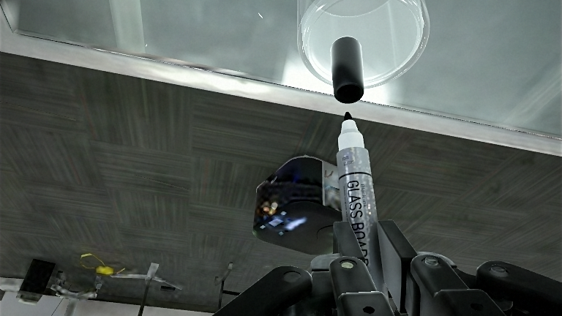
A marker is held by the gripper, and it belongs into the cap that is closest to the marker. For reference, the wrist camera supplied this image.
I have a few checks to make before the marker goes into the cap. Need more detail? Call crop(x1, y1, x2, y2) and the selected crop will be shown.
crop(300, 50, 410, 160)
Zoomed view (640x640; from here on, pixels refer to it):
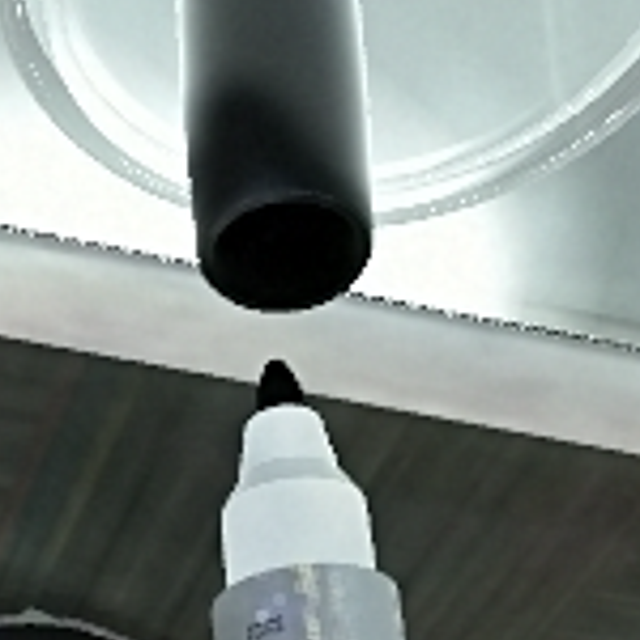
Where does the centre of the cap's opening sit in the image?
(285, 254)
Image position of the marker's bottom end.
(275, 362)
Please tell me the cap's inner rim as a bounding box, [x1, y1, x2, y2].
[211, 200, 359, 305]
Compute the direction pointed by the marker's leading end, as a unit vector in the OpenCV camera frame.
[-0.03, -0.91, 0.42]
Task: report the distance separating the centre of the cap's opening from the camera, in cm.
20.7 cm
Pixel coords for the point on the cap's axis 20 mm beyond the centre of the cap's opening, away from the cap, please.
(297, 418)
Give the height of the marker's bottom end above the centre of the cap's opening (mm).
12
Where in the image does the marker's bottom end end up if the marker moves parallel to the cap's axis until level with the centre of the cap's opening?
(269, 269)
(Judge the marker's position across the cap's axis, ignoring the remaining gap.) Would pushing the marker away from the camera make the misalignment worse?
Yes
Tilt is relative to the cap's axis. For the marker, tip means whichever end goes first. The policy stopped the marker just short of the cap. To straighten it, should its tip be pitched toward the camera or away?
Its tip should be pitched away from the camera.
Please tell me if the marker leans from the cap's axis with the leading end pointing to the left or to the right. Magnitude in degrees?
2° left
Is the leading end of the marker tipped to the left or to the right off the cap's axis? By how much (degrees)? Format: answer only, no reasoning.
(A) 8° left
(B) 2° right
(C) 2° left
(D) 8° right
C
